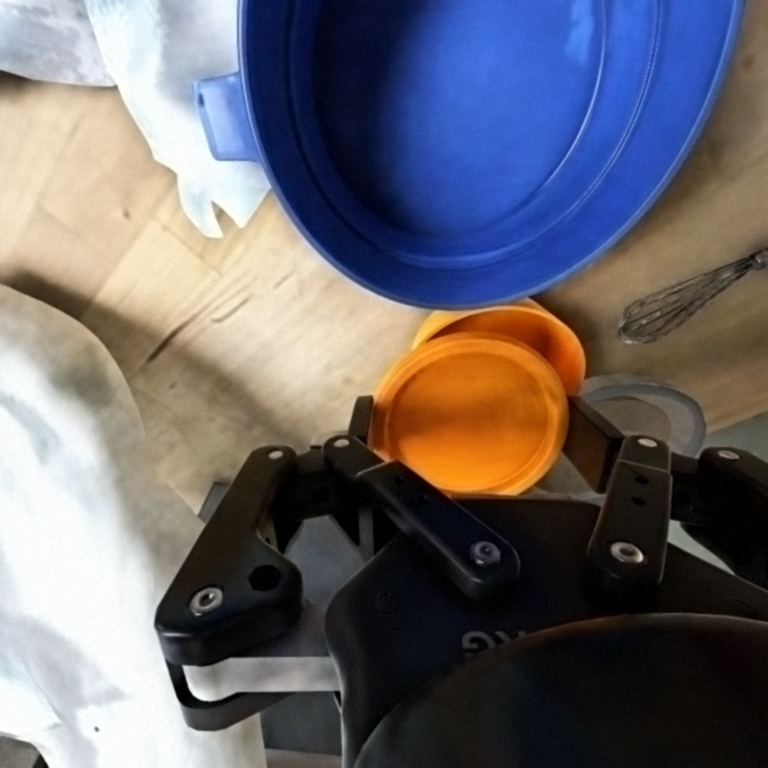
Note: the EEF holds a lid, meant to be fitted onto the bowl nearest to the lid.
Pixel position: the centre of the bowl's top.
[491, 384]
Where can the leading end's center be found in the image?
[466, 424]
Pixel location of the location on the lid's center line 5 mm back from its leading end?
[468, 430]
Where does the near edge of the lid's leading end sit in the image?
[441, 334]
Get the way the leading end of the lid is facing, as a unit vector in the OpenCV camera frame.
[0.03, -0.39, 0.92]
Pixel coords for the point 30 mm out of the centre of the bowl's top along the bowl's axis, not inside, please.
[505, 436]
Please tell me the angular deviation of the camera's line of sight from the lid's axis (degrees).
30°
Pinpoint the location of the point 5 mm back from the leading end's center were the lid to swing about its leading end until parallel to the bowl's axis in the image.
[468, 432]
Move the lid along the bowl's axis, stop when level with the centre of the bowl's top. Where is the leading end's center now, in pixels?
[462, 398]
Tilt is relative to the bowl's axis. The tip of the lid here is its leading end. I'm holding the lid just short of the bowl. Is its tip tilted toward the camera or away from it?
Away from the camera.
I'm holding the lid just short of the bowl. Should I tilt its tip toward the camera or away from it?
Toward the camera.
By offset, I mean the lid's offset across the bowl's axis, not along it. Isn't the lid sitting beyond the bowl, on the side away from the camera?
Yes
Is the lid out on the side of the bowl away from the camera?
Yes
